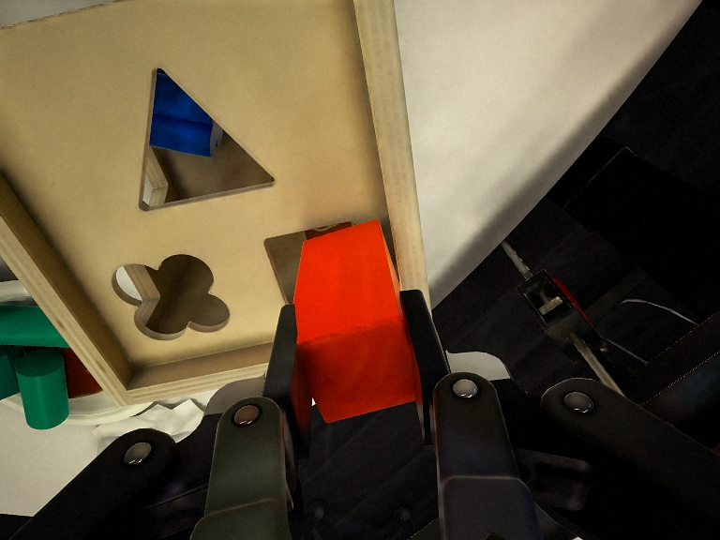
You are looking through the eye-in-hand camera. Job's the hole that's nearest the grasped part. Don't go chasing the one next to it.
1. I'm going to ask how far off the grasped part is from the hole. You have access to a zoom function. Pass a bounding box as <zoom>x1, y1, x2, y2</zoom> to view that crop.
<zoom>170, 90, 470, 390</zoom>
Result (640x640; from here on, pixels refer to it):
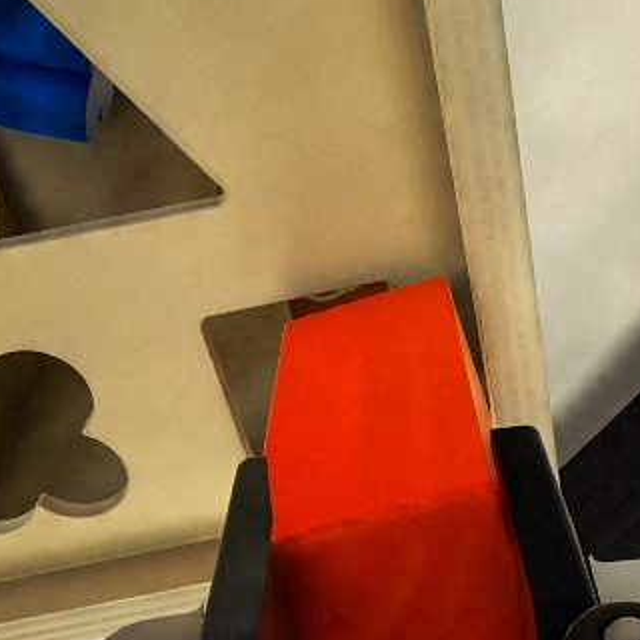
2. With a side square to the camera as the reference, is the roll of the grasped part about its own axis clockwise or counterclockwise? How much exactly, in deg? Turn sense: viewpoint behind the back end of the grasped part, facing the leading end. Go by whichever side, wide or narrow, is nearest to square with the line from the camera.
Counterclockwise, 14 degrees
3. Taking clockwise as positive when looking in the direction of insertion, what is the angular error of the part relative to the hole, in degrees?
-7°
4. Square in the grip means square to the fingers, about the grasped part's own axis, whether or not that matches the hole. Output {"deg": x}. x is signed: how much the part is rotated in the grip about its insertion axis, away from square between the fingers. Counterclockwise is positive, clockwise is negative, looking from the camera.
{"deg": 11}
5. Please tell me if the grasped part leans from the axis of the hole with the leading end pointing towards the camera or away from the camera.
Away
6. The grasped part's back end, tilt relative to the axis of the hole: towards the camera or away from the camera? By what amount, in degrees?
Towards, 4 degrees
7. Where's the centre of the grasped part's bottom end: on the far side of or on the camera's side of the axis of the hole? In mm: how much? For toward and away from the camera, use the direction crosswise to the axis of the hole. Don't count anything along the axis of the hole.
Camera's side, 6 mm
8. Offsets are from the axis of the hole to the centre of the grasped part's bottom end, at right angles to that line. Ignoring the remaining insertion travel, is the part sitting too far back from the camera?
No.
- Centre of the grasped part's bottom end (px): (389, 367)
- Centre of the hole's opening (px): (318, 381)
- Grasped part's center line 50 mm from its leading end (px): (404, 551)
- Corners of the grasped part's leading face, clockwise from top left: (282, 321), (444, 270), (489, 411), (340, 455)
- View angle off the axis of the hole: 33 degrees
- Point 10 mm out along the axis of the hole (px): (318, 412)
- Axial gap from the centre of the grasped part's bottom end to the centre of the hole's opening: 6 mm
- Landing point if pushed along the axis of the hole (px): (387, 350)
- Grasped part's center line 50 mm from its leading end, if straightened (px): (413, 569)
